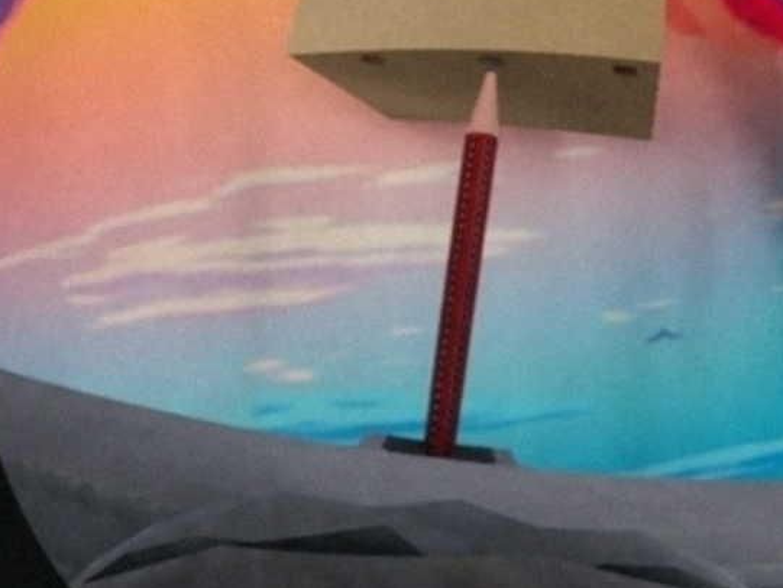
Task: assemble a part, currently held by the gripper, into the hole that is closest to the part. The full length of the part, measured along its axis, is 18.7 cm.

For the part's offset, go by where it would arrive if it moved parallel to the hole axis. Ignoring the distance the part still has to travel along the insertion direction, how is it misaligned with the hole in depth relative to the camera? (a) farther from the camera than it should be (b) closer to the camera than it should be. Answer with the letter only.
b

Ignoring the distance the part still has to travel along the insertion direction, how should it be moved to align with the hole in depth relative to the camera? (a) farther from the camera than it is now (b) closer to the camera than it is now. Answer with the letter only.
a
